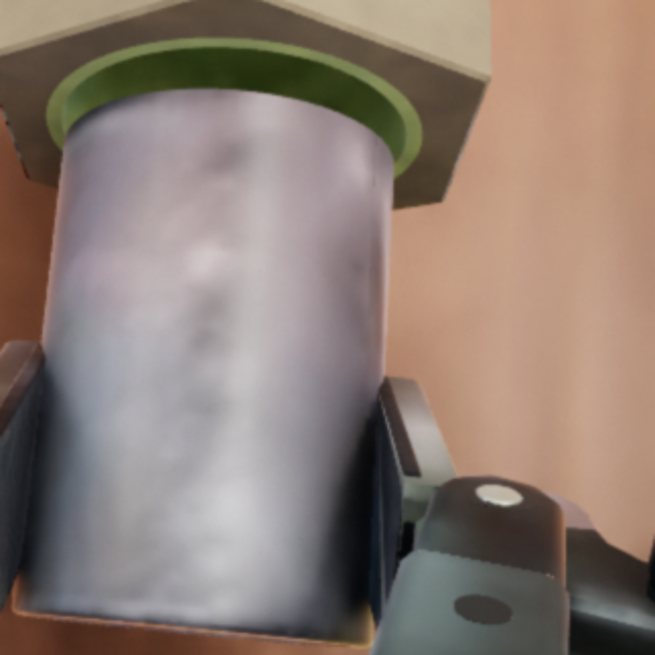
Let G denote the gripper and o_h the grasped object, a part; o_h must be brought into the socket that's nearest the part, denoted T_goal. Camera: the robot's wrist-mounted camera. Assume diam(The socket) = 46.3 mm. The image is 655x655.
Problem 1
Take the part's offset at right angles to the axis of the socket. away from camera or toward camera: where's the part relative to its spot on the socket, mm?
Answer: away from camera, 3.4 mm
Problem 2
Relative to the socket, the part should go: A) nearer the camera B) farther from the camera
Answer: A
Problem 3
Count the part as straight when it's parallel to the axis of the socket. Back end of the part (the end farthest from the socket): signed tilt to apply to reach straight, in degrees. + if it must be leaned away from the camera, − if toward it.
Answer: -3°
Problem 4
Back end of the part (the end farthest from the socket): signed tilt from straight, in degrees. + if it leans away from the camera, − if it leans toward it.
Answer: 3°
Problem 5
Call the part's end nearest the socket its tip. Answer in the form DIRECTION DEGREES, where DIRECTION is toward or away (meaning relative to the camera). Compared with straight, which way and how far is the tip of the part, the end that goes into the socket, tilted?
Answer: toward 3
